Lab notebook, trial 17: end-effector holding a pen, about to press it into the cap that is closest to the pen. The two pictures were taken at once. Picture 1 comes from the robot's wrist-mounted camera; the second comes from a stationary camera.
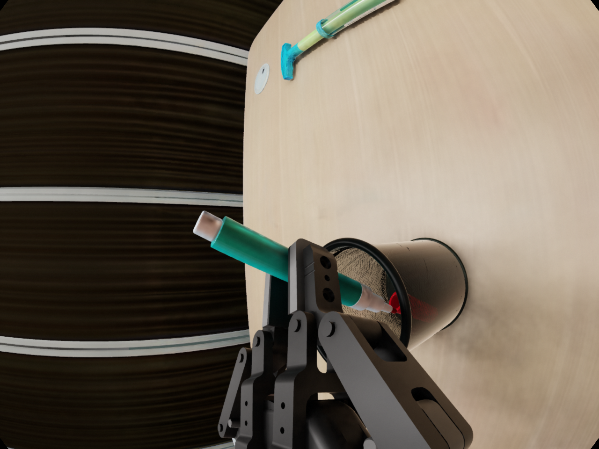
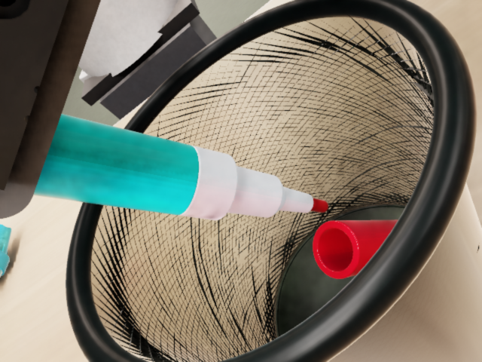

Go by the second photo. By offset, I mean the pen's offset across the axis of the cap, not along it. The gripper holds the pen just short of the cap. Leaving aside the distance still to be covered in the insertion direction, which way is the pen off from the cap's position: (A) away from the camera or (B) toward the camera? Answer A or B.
B
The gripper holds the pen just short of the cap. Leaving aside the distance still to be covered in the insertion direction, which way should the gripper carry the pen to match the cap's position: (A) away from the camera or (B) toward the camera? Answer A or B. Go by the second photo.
A
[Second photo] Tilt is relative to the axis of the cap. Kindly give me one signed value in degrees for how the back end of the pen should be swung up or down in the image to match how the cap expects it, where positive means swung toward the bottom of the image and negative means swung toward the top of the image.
+9.5°
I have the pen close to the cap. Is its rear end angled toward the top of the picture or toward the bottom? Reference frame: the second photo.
Top
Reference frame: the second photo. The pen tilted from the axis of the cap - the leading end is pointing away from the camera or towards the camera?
towards
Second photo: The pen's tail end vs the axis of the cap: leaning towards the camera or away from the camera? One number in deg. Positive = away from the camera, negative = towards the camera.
5.8
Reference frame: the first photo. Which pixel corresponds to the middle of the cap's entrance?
(396, 300)
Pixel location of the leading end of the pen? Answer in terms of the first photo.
(395, 311)
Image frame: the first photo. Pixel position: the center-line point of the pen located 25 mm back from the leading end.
(372, 302)
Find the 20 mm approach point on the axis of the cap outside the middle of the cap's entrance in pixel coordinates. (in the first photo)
(375, 292)
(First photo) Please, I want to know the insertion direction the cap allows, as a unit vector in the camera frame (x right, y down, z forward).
[0.88, 0.43, 0.20]
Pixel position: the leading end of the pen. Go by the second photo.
(326, 207)
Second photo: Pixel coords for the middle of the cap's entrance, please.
(334, 249)
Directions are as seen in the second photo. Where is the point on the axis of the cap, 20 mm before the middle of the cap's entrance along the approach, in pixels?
(285, 256)
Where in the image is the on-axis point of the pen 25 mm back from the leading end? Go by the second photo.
(252, 193)
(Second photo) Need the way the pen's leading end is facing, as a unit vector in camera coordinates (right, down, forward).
[0.84, 0.17, 0.51]
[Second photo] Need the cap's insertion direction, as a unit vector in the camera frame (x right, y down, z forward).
[0.79, 0.03, 0.62]
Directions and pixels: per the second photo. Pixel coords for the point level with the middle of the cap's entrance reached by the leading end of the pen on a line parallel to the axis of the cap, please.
(336, 206)
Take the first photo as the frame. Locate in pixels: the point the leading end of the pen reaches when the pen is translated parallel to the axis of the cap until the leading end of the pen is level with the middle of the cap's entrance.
(400, 313)
